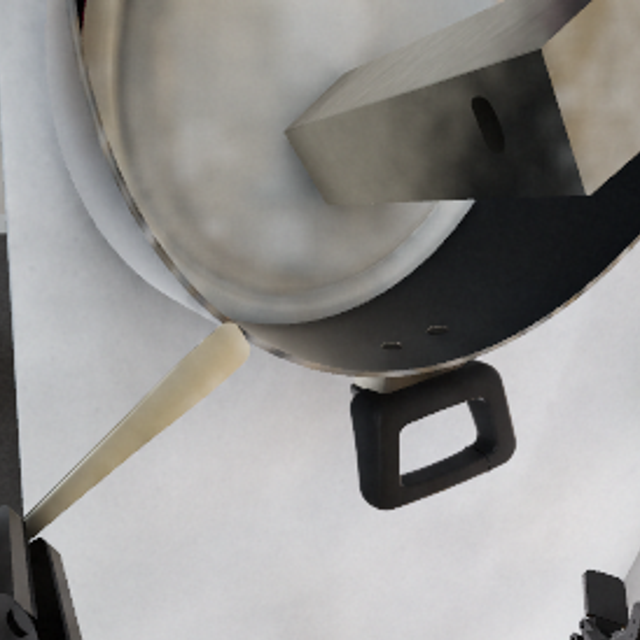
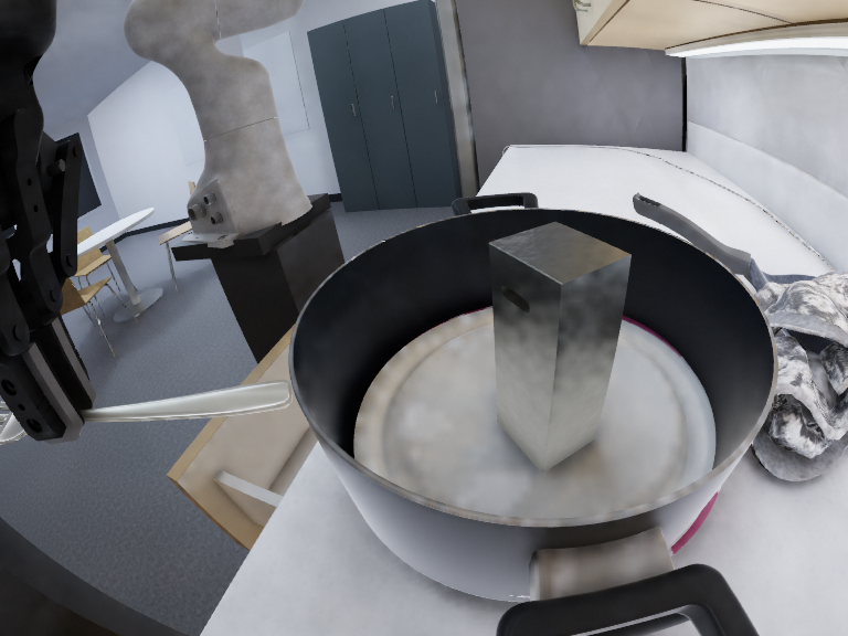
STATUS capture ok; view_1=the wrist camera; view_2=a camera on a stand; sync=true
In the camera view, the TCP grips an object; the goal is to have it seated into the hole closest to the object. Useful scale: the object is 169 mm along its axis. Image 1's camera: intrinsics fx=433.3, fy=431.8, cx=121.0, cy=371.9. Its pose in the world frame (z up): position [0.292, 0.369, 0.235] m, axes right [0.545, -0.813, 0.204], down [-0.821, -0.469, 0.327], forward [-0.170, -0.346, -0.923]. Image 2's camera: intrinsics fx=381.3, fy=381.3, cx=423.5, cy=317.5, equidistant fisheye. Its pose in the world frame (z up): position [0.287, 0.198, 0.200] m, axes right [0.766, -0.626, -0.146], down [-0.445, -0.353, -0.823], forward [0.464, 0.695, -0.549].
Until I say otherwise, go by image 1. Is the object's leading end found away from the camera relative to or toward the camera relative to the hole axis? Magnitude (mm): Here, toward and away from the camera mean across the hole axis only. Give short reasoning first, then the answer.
Image 1: leading end at (242, 335), hole at (489, 125)
Image 2: leading end at (291, 391), hole at (514, 298)
Let g be the gap along the axis, d the offset away from image 1's camera, and s the offset downward in image 1
s ≈ -3.5 mm
In image 1 it looks 67.9 mm out along the axis: 0.76 g + 0.65 d + 0.01 s = 67.9
In image 2 it looks 1.1 mm across the axis (down is positive): 0.99 d + 0.13 s = 1.1
Solving: g = 88.0 mm, d = 1.6 mm
Answer: Away, 1.6 mm
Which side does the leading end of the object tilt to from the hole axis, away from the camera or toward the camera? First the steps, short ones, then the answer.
If it were straight, the object would be seen about 80° from end-on
It's seen about 68° from end-on
Its rear end leans 80 - 68 = 12° toward the camera, so its leading end points away from the camera
Answer: Away
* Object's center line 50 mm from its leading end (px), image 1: (117, 449)
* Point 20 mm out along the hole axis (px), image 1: (432, 177)
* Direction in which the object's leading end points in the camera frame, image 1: [0.74, -0.65, 0.13]
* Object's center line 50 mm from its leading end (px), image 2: (157, 409)
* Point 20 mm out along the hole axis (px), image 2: (470, 316)
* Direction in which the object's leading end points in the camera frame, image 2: [0.95, -0.14, 0.29]
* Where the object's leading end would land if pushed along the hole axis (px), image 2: (511, 302)
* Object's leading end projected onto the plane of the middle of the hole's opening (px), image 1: (475, 121)
